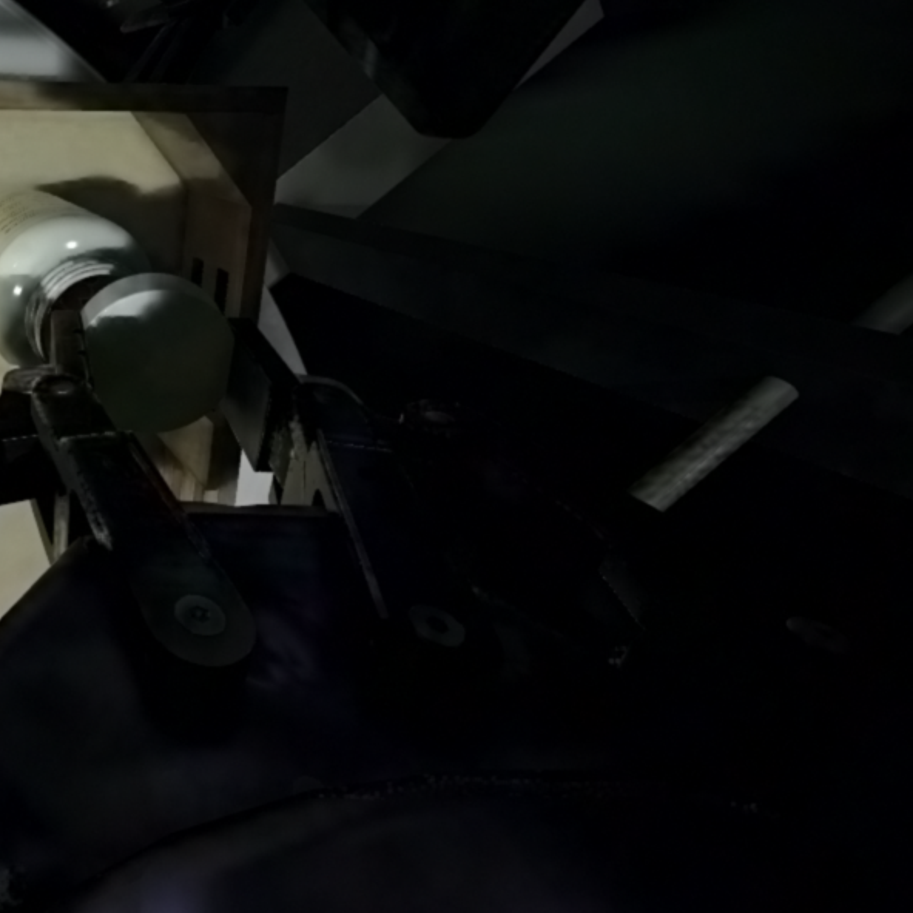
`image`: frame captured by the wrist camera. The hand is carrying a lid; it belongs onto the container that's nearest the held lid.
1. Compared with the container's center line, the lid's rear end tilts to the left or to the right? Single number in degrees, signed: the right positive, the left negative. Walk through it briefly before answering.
Leading end at x=147, y=345
10 mm back along its center line: x=154, y=363
If it were straight, that would be at x=163, y=359
The difference has a component of 8.8 px to the left
At about 3.83 px/mm, that's 8.8 / 3.83 = 2.3 mm
Its rear end leans asin(2.3 / 10) = 13° that way, so its leading end points to the right
Final answer: -13
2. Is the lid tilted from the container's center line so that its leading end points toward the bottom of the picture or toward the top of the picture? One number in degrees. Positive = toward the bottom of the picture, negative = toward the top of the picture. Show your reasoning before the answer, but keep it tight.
Leading end at x=147, y=345
10 mm back along its center line: x=154, y=363
If it were straight, that would be at x=163, y=359
The difference has a component of 3.6 px toward the bottom of the picture
At about 3.81 px/mm, that's 3.6 / 3.81 = 0.9 mm
Its rear end leans asin(0.9 / 10) = 5° that way, so its leading end points toward the top of the picture
Final answer: -5
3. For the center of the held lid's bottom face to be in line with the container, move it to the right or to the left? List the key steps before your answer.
Leading end at x=147, y=345, container at x=98, y=329
Gap along the axis ≈ 15.0 mm
Pushed straight on, it lands at x=125, y=326
Its miss has a component of 27.1 px to the right
Scale that way ≈ 3.4 px/mm
Offset = 27.1 / 3.4 = 8.0 mm
Final answer: left
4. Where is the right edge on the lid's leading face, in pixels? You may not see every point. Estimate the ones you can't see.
x=224, y=347
